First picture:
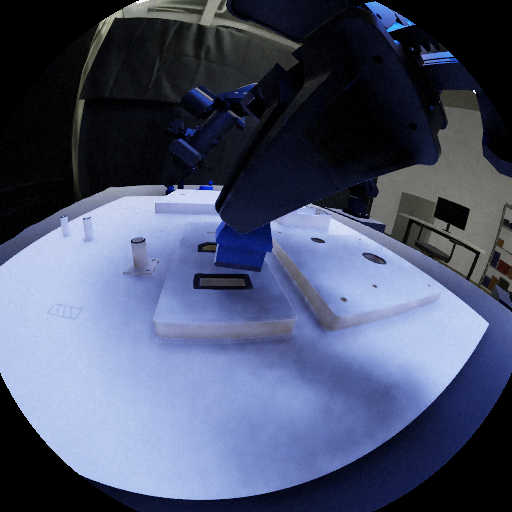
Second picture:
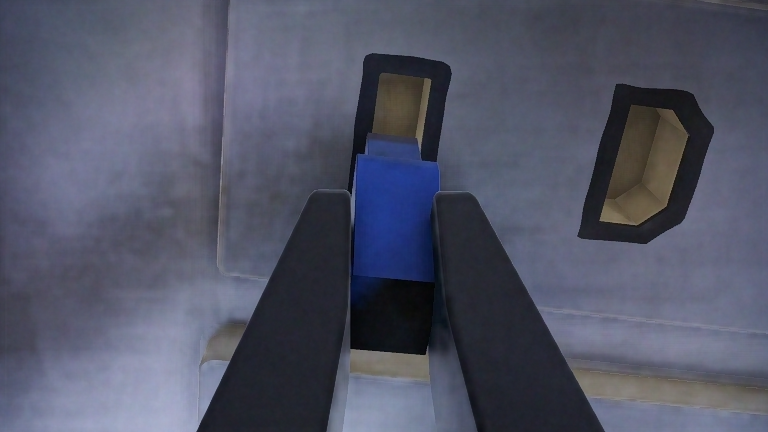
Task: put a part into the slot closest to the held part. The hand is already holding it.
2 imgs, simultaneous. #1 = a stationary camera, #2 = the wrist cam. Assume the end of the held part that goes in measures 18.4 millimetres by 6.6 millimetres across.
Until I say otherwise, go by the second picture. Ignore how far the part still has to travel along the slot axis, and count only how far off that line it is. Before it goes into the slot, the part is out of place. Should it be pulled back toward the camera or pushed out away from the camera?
Pulled back

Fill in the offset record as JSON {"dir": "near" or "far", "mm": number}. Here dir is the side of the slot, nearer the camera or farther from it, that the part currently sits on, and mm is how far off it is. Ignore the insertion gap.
{"dir": "far", "mm": 5}

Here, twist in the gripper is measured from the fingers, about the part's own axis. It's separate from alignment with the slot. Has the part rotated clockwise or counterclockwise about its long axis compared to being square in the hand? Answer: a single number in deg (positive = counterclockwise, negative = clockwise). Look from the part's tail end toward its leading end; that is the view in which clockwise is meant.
-6

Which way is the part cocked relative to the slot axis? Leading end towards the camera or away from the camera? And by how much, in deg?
towards, 8°

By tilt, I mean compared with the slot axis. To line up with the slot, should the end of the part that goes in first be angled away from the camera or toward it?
away

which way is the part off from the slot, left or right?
left

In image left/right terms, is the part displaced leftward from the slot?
Yes
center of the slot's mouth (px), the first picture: x=222, y=281
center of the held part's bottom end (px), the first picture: x=237, y=265
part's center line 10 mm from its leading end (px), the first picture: x=242, y=242
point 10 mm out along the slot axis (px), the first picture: x=223, y=259
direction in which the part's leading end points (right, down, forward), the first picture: [-0.25, 0.91, 0.34]
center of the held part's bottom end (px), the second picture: x=383, y=197
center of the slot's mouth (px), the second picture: x=396, y=142
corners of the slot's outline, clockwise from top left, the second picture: x=379, y=71, x=433, y=78, x=412, y=207, x=362, y=201
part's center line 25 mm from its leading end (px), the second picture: x=390, y=312
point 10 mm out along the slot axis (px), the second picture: x=399, y=164
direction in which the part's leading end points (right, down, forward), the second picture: [-0.03, -0.51, 0.86]
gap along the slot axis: 0.8 cm
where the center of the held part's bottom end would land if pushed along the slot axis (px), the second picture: x=382, y=176
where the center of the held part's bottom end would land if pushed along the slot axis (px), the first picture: x=235, y=282

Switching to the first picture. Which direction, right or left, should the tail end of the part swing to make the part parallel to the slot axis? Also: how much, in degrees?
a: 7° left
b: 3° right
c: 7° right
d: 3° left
a
